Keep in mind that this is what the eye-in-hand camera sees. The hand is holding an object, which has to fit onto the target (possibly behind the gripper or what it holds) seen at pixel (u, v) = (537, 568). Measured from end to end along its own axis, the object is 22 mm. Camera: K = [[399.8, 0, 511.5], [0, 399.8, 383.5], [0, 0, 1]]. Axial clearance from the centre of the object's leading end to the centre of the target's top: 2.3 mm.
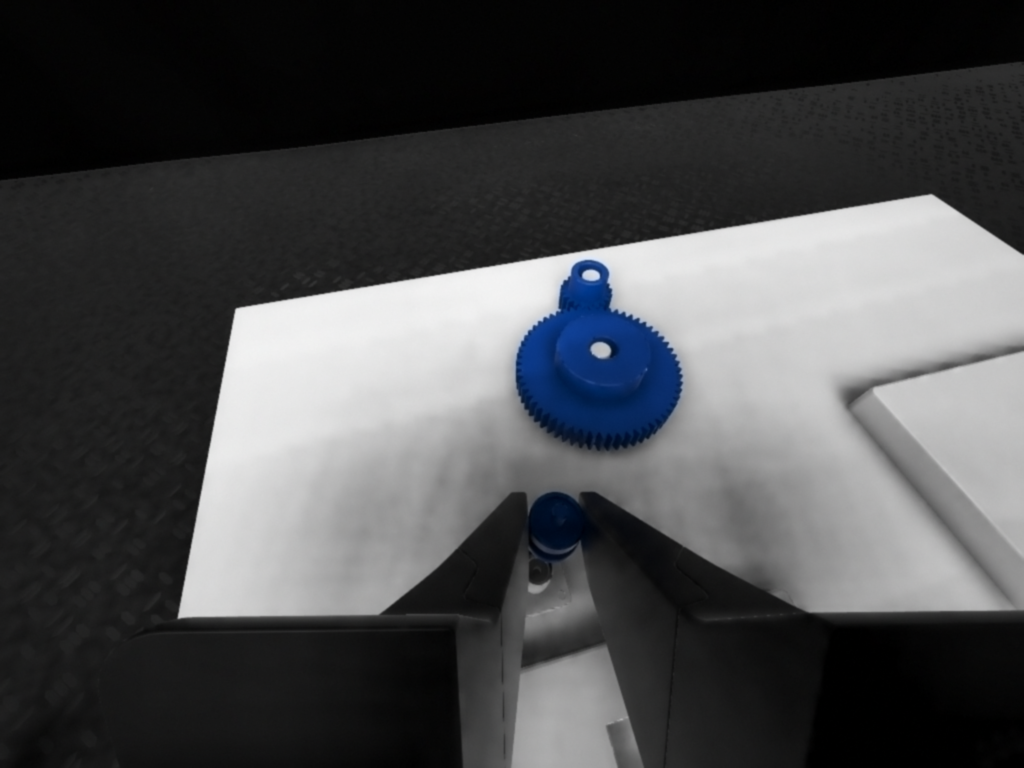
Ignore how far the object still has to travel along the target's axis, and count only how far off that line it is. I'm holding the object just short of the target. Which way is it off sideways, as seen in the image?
Right.
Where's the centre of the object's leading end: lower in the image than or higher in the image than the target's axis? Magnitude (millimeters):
Higher, 8 mm
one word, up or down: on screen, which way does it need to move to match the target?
down
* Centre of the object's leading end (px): (551, 533)
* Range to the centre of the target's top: 11.6 cm
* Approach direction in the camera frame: [0.00, 0.56, 0.83]
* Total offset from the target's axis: 9 mm
